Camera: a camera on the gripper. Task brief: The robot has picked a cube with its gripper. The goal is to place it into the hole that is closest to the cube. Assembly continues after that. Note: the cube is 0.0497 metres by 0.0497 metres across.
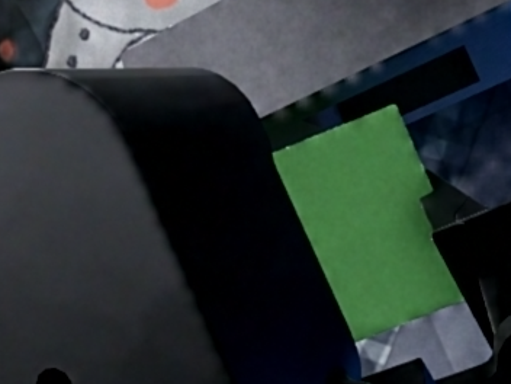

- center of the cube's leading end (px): (317, 155)
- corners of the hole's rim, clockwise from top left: (301, 120), (464, 44), (480, 81), (350, 139)
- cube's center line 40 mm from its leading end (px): (368, 288)
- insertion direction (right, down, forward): [-0.34, -0.90, 0.28]
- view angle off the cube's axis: 78.7°
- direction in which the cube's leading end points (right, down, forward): [-0.35, -0.89, 0.28]
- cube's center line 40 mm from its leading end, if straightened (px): (367, 289)
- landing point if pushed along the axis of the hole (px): (304, 120)
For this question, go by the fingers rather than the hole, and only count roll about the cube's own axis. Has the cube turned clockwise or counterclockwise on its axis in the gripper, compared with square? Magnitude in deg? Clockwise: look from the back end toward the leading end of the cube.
clockwise, 11.5°
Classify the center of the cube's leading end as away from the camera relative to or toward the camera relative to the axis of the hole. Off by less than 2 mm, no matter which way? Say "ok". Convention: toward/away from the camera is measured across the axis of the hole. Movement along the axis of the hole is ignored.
toward
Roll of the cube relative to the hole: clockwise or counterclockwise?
clockwise
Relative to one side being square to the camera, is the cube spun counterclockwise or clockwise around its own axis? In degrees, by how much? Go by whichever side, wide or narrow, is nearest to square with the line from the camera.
counterclockwise, 3.3°
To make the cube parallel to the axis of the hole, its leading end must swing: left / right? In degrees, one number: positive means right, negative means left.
0.6
